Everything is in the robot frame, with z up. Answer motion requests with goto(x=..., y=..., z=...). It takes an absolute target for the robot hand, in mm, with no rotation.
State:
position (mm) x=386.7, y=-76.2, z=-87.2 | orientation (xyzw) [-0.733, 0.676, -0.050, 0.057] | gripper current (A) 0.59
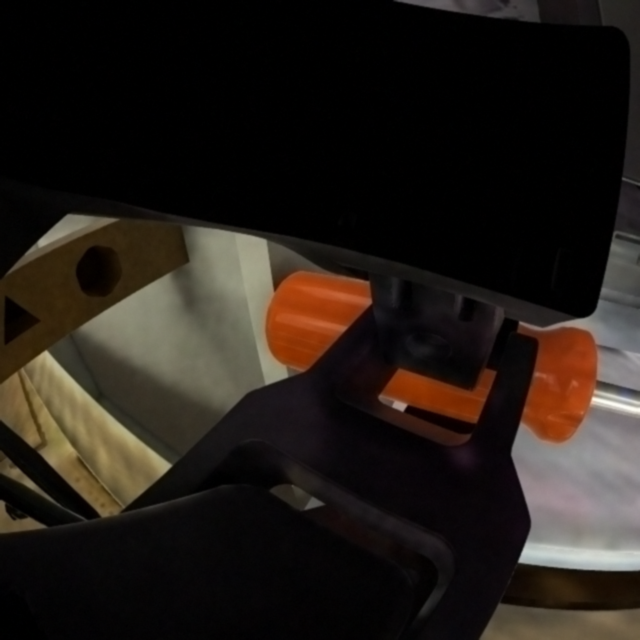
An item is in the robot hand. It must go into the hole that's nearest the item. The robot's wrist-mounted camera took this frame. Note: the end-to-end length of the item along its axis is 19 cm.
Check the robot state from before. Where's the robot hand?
x=386.7, y=-76.2, z=-87.2
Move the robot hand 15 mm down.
goto(x=386.7, y=-76.2, z=-102.2)
